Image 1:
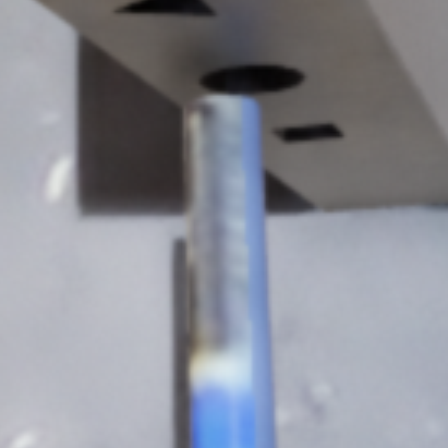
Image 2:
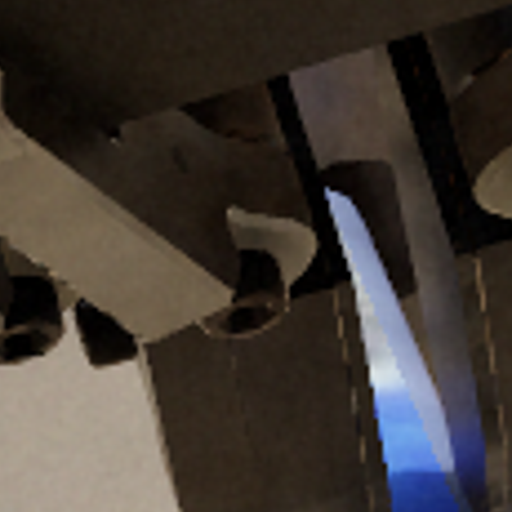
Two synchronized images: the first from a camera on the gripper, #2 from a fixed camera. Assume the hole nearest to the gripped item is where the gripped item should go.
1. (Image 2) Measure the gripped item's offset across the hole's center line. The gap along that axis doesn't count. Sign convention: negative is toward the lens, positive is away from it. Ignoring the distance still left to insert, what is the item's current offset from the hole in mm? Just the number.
-3.6
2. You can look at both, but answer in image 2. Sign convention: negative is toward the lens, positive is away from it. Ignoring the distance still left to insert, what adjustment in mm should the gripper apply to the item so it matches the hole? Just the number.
3.6
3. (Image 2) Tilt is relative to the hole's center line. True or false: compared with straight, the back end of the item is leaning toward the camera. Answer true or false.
true
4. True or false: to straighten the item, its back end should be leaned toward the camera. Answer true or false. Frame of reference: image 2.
false
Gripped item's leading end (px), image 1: x=221, y=107
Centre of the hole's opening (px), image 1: x=252, y=80
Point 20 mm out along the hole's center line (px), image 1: x=262, y=262
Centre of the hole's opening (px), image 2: x=353, y=239
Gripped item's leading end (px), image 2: x=303, y=243
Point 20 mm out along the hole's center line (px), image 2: x=418, y=395
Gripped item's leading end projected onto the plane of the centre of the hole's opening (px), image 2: x=291, y=214
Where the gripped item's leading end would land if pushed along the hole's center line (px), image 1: x=220, y=73
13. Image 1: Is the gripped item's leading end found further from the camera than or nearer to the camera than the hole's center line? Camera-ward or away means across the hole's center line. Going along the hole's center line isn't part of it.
Nearer
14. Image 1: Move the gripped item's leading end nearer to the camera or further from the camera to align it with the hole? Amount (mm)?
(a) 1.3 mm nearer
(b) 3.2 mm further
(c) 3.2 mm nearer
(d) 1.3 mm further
b
